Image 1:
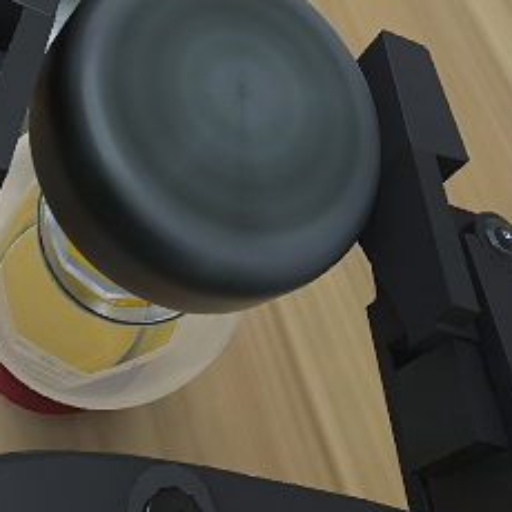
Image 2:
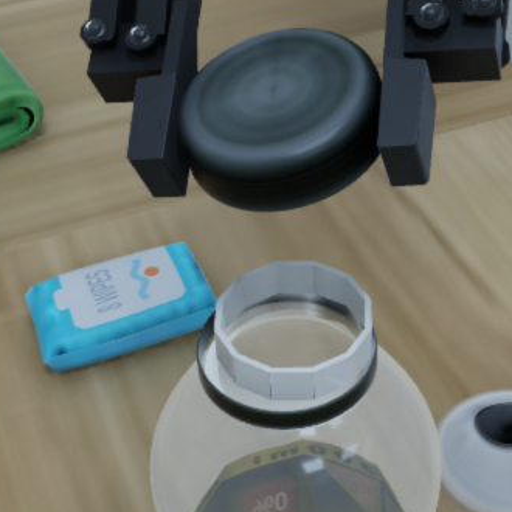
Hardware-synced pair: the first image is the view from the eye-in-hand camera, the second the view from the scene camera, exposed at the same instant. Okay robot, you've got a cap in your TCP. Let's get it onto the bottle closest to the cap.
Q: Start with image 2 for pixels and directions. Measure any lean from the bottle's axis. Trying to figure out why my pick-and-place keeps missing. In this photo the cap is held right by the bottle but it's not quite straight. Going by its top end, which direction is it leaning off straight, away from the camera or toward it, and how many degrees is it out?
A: Toward the camera, 5°
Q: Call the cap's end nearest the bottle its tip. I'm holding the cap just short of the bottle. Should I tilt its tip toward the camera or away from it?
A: Toward the camera.
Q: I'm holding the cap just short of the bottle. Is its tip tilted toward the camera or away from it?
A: Away from the camera.
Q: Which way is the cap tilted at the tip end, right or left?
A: Right
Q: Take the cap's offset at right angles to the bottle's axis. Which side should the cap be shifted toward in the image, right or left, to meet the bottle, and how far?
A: Left, 1 mm
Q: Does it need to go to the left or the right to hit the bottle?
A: left
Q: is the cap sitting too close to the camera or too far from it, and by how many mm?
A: too far from the camera, 3 mm
